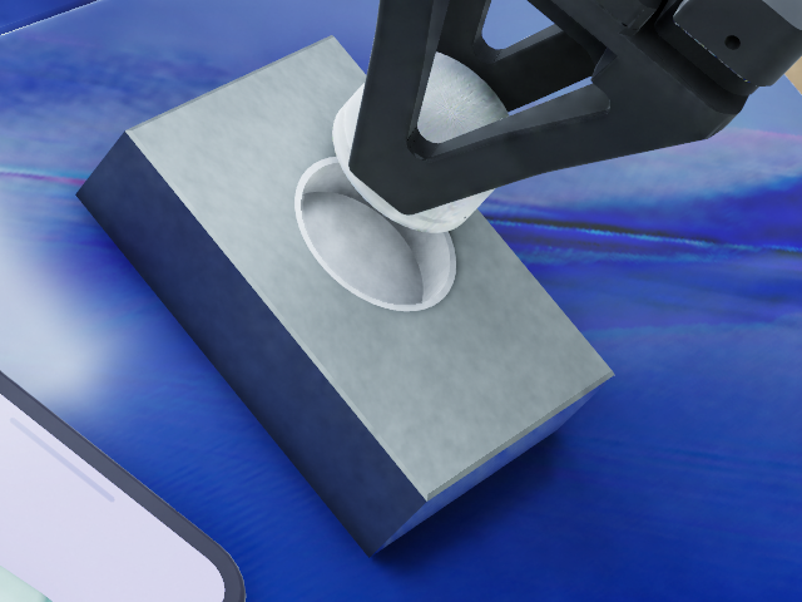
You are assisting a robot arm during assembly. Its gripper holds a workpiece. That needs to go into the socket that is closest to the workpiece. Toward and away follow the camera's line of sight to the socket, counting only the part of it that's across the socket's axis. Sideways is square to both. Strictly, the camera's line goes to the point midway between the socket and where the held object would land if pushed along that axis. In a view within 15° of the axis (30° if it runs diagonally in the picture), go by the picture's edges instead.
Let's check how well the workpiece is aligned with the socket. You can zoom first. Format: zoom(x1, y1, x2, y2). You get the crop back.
zoom(160, 0, 630, 470)
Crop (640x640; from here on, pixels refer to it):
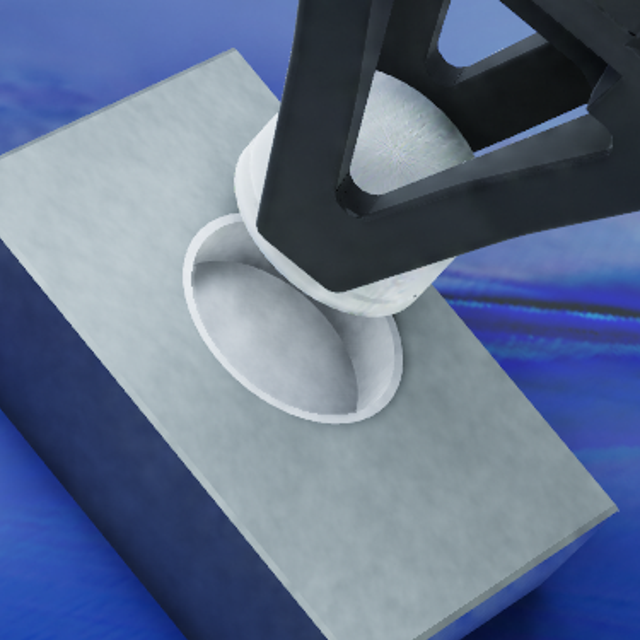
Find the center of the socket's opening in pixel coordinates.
(294, 316)
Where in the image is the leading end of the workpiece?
(331, 222)
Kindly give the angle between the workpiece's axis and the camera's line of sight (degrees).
52°
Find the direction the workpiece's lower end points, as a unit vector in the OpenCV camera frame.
[-0.54, 0.55, 0.64]
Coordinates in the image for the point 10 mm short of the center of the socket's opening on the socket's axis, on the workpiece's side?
(332, 274)
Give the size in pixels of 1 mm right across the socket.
7.5
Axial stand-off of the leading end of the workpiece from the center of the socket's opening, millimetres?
4.9 mm
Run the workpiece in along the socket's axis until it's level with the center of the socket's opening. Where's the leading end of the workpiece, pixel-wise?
(312, 243)
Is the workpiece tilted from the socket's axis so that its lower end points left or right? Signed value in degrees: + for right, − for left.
-1
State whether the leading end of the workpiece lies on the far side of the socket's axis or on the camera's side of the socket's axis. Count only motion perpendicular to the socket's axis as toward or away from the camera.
Far side
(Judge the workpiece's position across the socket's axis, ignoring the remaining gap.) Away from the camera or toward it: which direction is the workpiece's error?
Away from the camera.
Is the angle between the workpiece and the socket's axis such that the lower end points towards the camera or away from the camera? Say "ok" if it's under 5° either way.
ok
